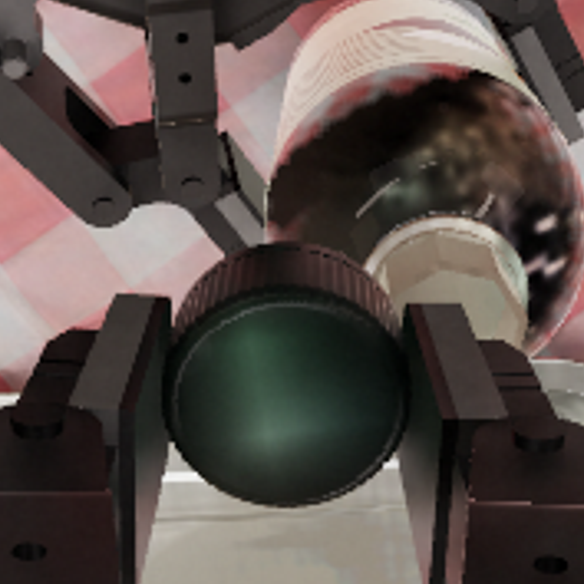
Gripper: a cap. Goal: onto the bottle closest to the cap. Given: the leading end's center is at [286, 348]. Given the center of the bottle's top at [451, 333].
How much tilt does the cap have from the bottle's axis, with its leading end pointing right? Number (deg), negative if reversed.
-1.8
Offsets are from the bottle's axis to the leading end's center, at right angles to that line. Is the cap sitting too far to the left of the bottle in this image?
Yes
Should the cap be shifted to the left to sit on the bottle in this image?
No
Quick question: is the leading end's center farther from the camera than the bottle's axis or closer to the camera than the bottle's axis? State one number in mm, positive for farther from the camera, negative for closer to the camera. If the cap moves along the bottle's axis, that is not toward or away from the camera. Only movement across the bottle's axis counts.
-14.1
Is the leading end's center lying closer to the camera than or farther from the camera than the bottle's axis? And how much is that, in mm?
Closer, 14.1 mm
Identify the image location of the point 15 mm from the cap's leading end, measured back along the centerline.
[286, 398]
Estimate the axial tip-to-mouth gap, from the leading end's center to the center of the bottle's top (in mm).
33.1 mm
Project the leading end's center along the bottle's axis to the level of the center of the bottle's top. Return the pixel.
[294, 263]
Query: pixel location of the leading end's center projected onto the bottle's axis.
[473, 428]
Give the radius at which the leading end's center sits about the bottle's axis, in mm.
27.1 mm
